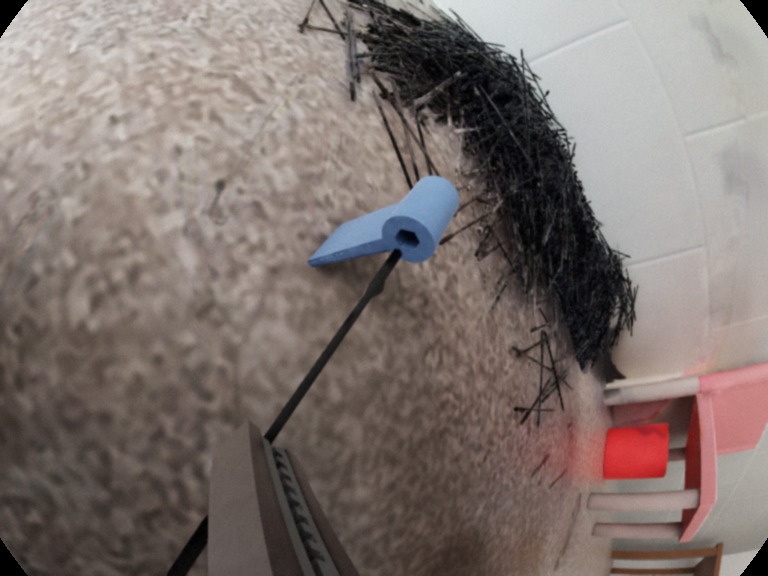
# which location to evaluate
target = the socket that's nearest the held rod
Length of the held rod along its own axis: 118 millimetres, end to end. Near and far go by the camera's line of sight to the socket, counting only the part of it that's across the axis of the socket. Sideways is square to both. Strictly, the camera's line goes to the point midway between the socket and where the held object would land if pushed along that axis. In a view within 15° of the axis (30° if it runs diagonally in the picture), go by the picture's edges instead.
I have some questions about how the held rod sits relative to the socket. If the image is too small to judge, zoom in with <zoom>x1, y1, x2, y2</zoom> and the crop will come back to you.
<zoom>330, 200, 450, 320</zoom>
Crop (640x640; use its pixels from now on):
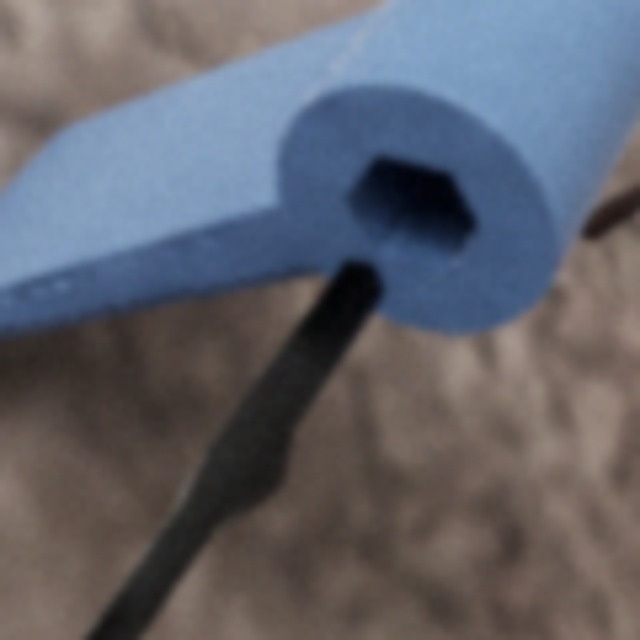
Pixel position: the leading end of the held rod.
(368, 274)
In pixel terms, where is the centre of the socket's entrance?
(412, 214)
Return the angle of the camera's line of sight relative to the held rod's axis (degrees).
42
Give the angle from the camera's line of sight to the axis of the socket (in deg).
43
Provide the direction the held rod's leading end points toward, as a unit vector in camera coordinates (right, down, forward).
[0.42, -0.63, 0.65]
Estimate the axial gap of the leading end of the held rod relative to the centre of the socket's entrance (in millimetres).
2.5
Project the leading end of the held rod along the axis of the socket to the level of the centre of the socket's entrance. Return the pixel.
(383, 252)
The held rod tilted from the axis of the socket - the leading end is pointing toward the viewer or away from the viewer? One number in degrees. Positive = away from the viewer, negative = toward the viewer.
4
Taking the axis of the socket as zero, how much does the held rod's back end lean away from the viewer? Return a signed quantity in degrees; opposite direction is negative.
-4
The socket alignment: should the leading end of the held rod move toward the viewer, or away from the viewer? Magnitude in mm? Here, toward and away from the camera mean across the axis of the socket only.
4.5 mm toward
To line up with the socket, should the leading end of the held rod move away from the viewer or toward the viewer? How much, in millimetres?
4.5 mm toward
